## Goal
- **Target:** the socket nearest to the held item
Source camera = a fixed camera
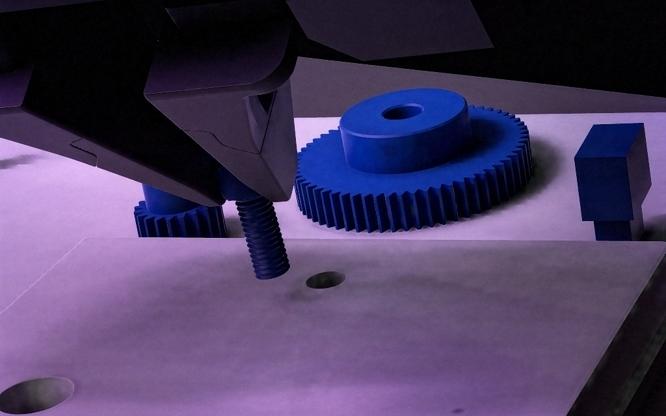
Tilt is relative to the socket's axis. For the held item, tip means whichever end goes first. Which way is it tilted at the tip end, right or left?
right
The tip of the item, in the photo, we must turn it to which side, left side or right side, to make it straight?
left
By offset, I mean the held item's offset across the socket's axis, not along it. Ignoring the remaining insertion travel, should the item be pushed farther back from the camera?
Yes.
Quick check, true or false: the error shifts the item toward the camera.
True
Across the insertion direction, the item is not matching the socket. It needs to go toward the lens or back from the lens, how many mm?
Back from the lens, 3.4 mm.
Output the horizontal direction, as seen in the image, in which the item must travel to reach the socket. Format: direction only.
right
